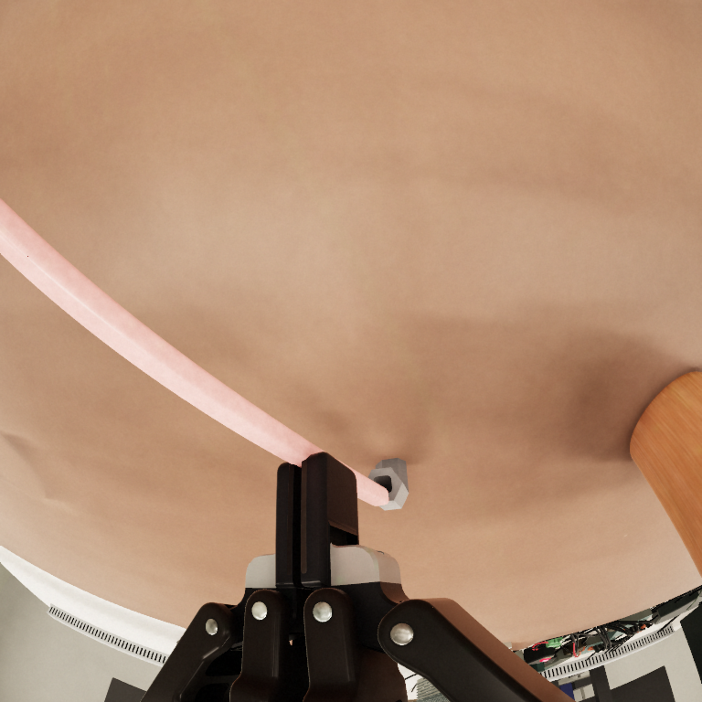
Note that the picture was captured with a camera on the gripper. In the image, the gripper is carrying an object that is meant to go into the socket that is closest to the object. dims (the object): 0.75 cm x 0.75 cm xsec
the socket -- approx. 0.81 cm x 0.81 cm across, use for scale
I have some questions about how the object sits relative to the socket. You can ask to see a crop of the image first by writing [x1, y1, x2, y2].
[330, 460, 430, 560]
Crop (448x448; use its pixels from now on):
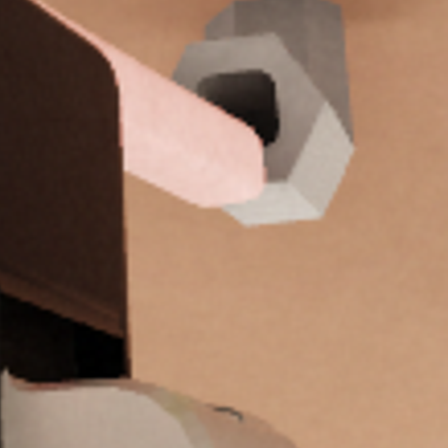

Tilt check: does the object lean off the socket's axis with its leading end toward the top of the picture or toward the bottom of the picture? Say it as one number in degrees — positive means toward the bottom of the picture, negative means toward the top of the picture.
5

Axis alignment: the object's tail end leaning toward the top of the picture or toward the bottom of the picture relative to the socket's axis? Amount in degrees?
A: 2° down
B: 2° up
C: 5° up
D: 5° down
C

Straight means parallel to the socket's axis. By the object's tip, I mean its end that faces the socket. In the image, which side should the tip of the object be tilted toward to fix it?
Left

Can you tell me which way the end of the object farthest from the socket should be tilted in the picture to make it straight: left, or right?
Right

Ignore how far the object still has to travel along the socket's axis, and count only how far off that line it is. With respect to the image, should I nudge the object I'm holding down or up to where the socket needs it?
up
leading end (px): x=235, y=172
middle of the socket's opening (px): x=236, y=111
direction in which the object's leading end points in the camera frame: [0.45, 0.54, 0.71]
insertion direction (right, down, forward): [0.23, 0.51, 0.83]
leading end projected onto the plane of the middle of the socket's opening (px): x=237, y=173
